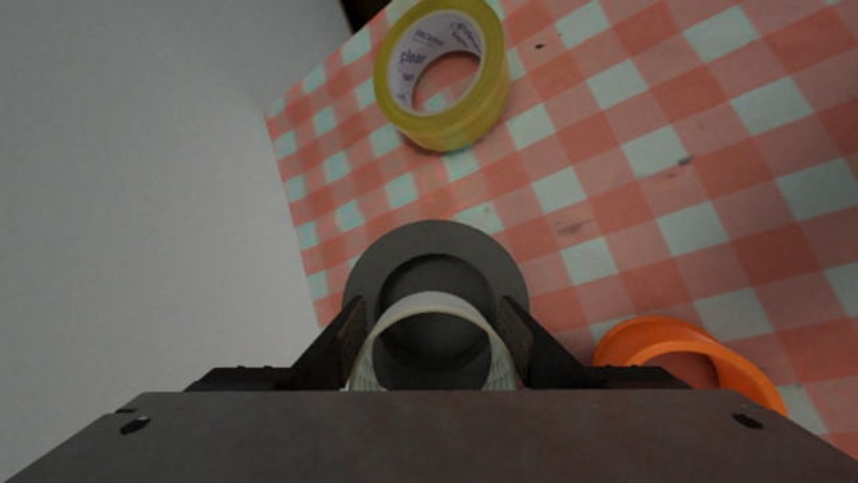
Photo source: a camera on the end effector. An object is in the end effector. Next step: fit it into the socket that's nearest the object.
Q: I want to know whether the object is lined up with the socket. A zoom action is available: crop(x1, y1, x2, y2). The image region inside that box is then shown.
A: crop(230, 170, 540, 480)
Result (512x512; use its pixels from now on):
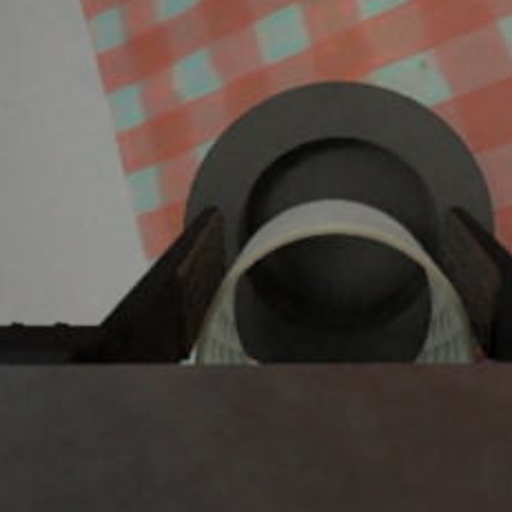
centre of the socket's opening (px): (339, 237)
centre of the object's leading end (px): (333, 305)
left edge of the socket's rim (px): (237, 243)
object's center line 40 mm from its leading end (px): (335, 359)
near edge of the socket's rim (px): (333, 137)
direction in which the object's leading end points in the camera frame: [-0.01, 0.02, 1.00]
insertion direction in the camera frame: [-0.01, -0.08, 1.00]
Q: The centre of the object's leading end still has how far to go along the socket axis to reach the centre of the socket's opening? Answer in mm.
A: Can't tell exactly at this size: roughly 4 to 25 mm. A closer look would help.
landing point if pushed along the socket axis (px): (332, 286)
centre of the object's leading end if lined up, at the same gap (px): (340, 253)
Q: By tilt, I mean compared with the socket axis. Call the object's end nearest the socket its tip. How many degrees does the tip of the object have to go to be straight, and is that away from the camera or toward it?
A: 6°, toward the camera
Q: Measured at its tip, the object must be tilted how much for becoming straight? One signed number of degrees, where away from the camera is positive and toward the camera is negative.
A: -6°
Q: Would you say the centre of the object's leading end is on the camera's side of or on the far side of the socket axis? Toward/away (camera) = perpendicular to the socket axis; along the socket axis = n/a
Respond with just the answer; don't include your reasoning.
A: far side
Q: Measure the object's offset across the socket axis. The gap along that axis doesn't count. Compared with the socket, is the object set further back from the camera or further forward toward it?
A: Further back
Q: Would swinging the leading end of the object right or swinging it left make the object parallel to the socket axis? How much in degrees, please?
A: right, 1 degree
